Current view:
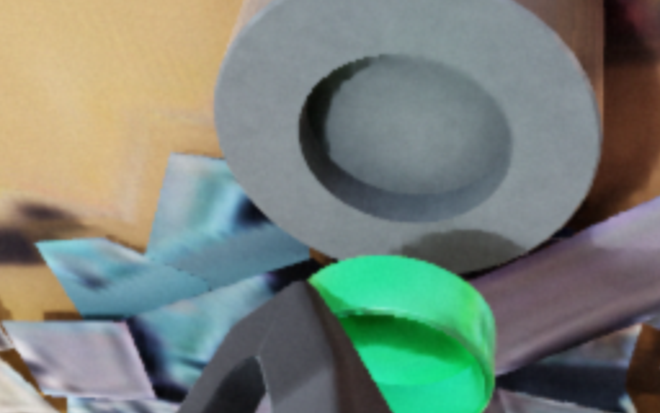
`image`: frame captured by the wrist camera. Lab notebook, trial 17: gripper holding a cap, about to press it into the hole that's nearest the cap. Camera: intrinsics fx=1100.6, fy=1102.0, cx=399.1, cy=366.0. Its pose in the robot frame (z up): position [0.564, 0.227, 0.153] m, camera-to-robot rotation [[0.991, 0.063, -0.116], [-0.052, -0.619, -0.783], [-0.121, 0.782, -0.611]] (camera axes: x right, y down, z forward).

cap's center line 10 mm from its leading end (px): (386,375)

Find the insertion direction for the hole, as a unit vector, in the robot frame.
[0.00, 0.00, -1.00]

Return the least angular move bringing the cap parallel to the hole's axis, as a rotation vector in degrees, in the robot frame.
[0, 0, 0]
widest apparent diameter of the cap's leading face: 203 px
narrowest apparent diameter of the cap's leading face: 131 px
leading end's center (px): (394,320)

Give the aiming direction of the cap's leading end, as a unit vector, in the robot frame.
[0.00, 0.00, -1.00]
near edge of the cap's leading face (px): (407,251)
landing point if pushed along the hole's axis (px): (410,223)
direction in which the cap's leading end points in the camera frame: [0.12, -0.78, 0.61]
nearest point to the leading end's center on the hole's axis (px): (386,243)
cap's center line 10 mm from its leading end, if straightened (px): (386,375)

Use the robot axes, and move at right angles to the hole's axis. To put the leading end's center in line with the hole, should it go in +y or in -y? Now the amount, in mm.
16 mm +y

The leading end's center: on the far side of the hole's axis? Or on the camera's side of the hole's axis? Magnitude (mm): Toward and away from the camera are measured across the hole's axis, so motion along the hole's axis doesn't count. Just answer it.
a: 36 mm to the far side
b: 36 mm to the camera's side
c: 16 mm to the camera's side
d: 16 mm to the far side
d

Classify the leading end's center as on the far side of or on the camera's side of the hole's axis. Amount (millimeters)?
16 mm to the far side
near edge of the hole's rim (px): (418,56)
